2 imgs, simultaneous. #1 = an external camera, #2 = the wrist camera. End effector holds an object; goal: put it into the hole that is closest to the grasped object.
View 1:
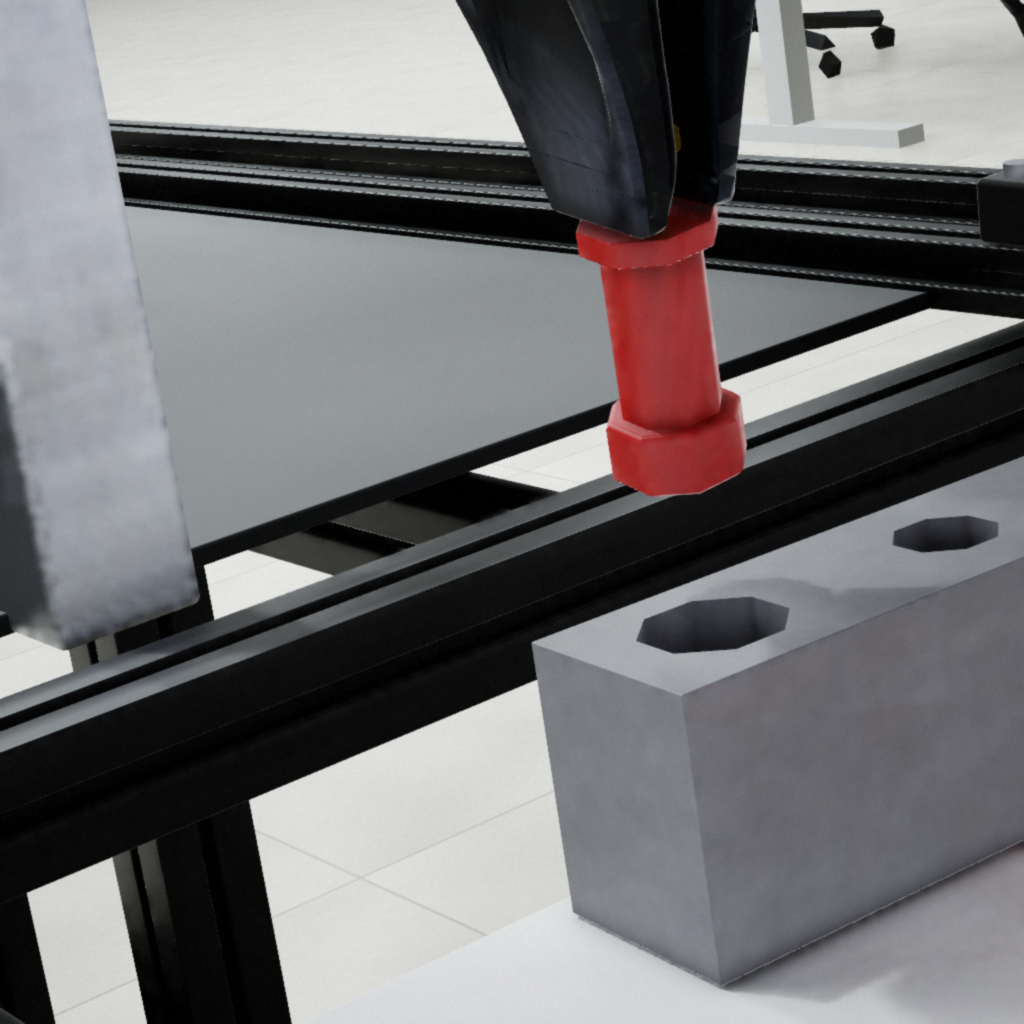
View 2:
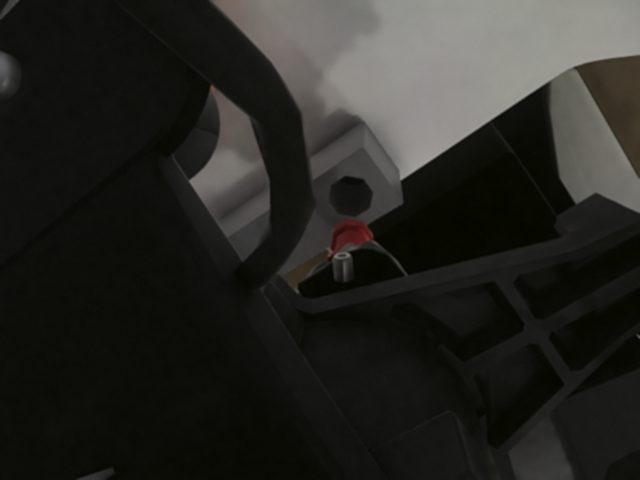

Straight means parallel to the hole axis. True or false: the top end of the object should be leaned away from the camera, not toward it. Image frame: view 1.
True
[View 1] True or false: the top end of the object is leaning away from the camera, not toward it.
False
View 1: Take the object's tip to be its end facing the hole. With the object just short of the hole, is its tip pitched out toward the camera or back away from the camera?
Back away from the camera
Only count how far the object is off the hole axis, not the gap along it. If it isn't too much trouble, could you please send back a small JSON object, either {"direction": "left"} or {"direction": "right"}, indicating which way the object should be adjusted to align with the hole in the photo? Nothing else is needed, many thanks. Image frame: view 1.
{"direction": "right"}
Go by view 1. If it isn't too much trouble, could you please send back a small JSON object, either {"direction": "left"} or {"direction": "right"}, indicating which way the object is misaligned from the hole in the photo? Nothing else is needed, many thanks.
{"direction": "left"}
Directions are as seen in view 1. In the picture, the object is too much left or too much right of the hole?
Too much left
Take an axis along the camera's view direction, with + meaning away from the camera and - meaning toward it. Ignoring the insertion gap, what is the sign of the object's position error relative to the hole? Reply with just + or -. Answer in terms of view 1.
+
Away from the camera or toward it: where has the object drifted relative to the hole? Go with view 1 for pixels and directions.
Away from it
